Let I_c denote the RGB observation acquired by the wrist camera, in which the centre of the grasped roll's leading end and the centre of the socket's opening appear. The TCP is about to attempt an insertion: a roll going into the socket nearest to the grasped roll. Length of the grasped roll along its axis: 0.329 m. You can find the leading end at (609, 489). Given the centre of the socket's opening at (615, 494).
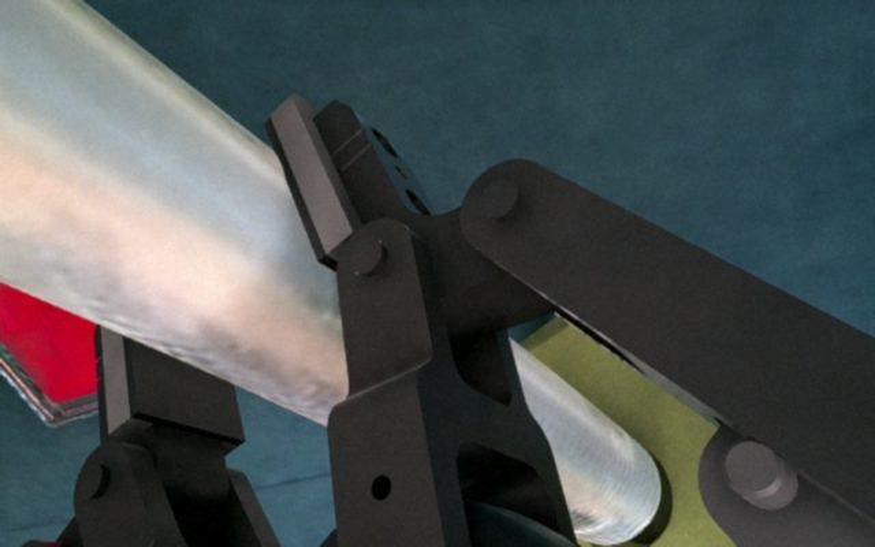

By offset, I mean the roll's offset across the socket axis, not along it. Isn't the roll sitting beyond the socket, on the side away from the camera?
No
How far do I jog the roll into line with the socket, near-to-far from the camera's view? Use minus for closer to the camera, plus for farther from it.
+0.8 mm
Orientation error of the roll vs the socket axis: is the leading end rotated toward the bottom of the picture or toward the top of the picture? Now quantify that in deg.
down, 16 degrees
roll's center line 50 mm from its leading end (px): (537, 446)
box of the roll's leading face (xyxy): [560, 437, 662, 544]
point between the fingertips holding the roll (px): (239, 227)
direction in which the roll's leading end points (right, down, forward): [0.57, 0.45, 0.69]
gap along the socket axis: 5.8 mm
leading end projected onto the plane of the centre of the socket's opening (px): (616, 489)
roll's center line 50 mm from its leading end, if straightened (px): (536, 499)
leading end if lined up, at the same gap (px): (608, 495)
